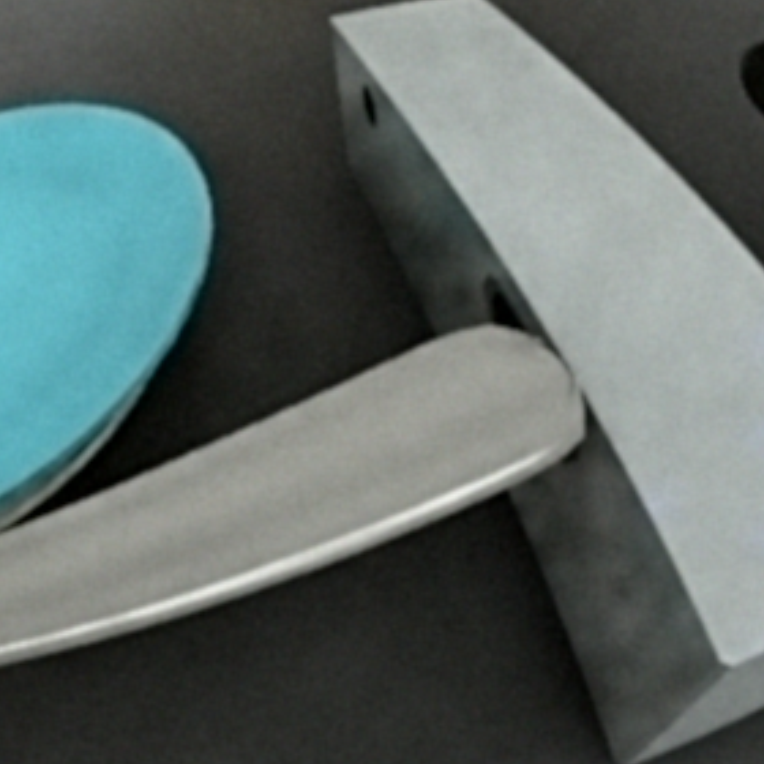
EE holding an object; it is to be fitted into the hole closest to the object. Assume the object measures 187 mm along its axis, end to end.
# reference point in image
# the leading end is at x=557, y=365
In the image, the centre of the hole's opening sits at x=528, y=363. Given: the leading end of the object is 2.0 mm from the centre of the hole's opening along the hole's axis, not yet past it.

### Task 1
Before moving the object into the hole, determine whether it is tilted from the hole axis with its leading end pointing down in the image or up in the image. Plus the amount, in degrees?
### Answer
up, 9 degrees

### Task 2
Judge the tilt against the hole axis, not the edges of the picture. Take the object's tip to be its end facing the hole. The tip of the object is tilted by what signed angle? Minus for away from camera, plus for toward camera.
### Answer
-10°

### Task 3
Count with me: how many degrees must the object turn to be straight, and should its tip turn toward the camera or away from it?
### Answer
10 degrees, toward the camera.

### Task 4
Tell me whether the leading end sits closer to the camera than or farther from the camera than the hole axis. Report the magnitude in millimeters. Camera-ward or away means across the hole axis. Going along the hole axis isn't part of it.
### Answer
closer, 12.8 mm

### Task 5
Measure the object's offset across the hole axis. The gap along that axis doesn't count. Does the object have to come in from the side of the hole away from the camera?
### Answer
No
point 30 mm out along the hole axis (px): x=244, y=436
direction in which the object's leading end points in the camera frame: [0.92, -0.36, 0.13]
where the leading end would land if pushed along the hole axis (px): x=577, y=359
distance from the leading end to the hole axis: 12.8 mm
